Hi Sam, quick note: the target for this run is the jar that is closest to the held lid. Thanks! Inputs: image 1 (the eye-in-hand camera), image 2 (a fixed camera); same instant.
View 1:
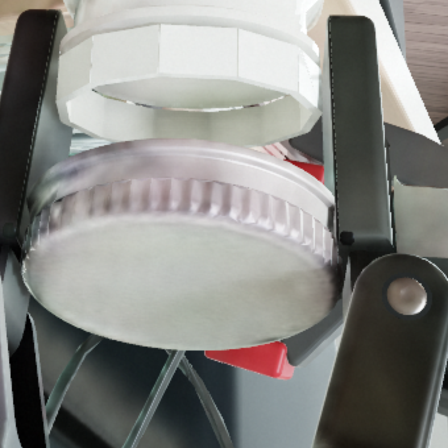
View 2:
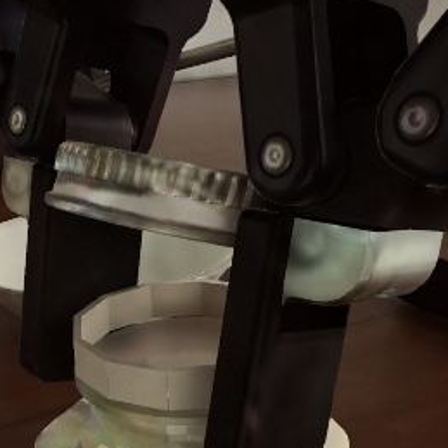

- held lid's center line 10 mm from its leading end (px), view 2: (195, 166)
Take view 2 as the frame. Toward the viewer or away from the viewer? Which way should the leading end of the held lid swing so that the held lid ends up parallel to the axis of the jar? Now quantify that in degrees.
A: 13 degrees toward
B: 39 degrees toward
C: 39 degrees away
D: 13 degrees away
D
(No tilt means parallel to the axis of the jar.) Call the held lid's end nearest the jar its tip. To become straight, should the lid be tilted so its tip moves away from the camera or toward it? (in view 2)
It should be tilted so its tip moves away from the camera.
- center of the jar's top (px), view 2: (186, 319)
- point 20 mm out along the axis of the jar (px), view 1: (183, 256)
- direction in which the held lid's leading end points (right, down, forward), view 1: [0.05, -0.79, 0.61]
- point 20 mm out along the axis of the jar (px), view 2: (182, 202)
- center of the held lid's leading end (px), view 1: (183, 224)
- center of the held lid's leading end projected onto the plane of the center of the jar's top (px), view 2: (185, 319)
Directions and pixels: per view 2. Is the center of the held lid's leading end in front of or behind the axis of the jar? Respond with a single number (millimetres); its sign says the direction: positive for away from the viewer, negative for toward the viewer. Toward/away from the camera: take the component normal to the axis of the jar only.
0
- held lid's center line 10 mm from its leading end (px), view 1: (180, 291)
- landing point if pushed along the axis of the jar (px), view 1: (187, 118)
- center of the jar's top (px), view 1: (187, 118)
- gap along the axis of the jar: 16 mm
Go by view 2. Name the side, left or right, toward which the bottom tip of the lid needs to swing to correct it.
right
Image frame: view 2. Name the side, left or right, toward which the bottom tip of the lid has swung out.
left
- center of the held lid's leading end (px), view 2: (182, 229)
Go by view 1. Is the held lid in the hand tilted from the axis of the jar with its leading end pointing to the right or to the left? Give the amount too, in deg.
right, 1 degree
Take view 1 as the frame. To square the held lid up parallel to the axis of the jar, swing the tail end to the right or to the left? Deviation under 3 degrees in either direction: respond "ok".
ok
